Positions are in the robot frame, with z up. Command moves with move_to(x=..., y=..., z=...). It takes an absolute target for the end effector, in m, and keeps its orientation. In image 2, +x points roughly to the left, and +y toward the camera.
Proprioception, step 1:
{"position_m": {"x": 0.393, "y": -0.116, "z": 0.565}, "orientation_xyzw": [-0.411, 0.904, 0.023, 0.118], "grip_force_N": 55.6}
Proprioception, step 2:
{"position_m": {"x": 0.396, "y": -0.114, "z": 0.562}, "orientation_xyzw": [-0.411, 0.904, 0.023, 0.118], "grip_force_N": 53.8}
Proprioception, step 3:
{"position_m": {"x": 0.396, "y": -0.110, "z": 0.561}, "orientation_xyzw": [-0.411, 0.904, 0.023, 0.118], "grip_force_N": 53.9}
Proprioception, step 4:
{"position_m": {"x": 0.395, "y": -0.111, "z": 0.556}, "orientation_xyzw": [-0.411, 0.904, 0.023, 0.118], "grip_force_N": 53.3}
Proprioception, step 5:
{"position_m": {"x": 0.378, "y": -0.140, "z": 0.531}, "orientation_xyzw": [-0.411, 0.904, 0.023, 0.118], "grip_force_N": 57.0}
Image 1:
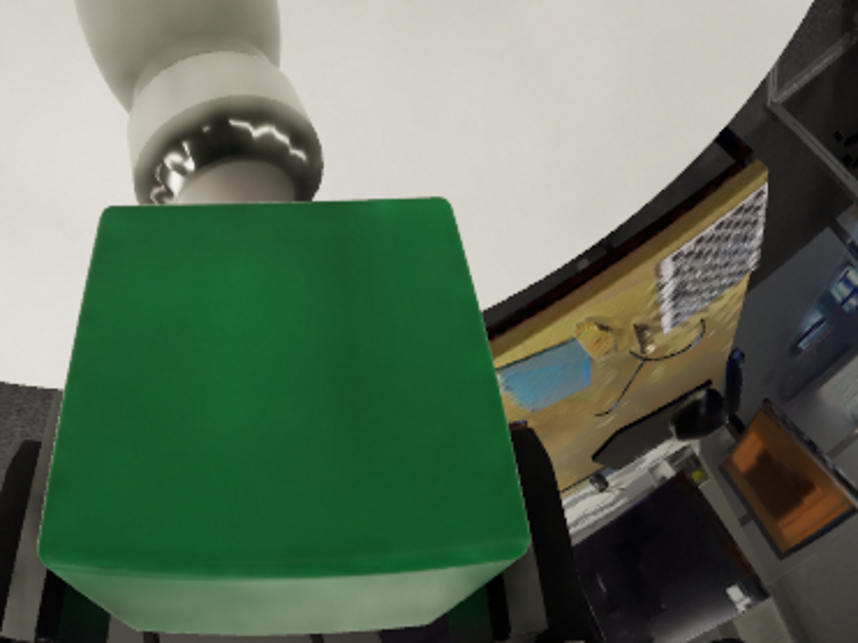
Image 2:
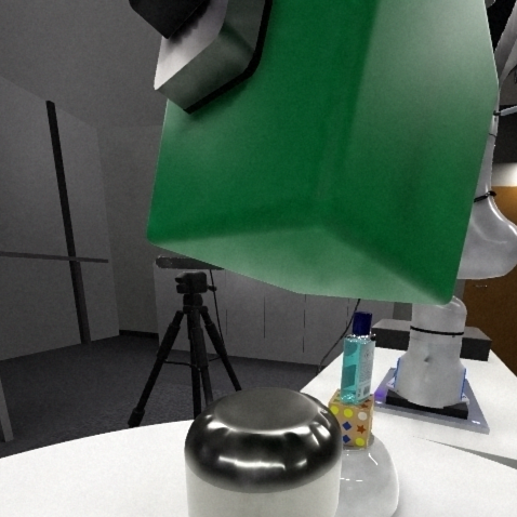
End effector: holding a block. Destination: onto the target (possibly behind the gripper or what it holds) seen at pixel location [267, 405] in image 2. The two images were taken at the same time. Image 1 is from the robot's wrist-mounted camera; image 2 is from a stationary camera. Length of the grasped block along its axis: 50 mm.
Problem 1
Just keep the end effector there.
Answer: move_to(x=0.378, y=-0.140, z=0.531)

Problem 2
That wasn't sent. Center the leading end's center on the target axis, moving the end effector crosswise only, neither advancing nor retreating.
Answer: move_to(x=0.387, y=-0.147, z=0.531)

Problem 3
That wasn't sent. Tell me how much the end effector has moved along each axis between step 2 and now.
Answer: {"x": -0.018, "y": -0.026, "z": -0.031}

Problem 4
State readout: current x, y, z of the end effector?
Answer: {"x": 0.378, "y": -0.140, "z": 0.531}
